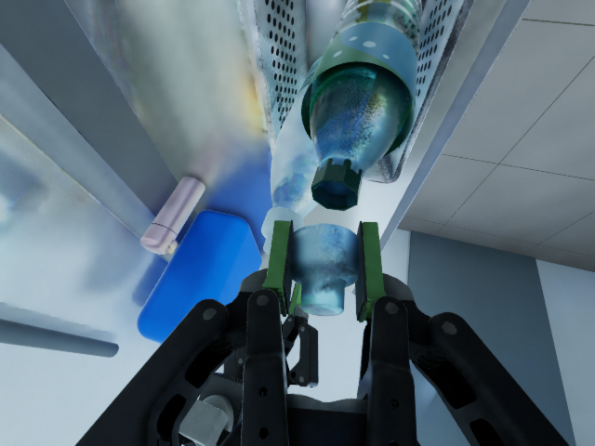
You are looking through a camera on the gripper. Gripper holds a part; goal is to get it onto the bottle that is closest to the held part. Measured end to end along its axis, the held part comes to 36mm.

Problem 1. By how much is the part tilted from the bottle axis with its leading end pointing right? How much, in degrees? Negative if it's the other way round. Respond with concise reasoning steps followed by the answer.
Leading end at (324,240)
30 mm back along its center line: (322,298)
If it were straight, that would be at (309,296)
The difference has a component of 12.8 px right
At about 2.23 px/mm, that's 12.8 / 2.23 = 5.7 mm
Its rear end leans asin(5.7 / 30) = 11° that way, so its leading end points left
=> -11
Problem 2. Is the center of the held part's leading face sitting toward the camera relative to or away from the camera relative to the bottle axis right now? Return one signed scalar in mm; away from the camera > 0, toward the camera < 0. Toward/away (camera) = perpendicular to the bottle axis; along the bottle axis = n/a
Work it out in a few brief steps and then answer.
Leading end at (324,240), bottle at (334,196)
Gap along the axis ≈ 32.4 mm
Pushed straight on, it lands at (336,192)
Its miss has a component of 4.5 px toward the camera
Scale that way ≈ 1.08 px/mm
Offset = 4.5 / 1.08 = 4.2 mm
=> -4.2
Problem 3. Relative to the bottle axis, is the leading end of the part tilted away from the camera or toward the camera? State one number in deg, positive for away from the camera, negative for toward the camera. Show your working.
Leading end at (324,240)
30 mm back along its center line: (322,298)
If it were straight, that would be at (309,296)
The difference has a component of 0.3 px toward the camera
At about 0.63 px/mm, that's 0.3 / 0.63 = 0.5 mm
Its rear end leans asin(0.5 / 30) = 1° that way, so its leading end points away from the camera
=> 1
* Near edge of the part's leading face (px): (329,222)
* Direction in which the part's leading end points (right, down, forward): [0.09, -0.84, 0.53]
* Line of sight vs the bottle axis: 52 degrees
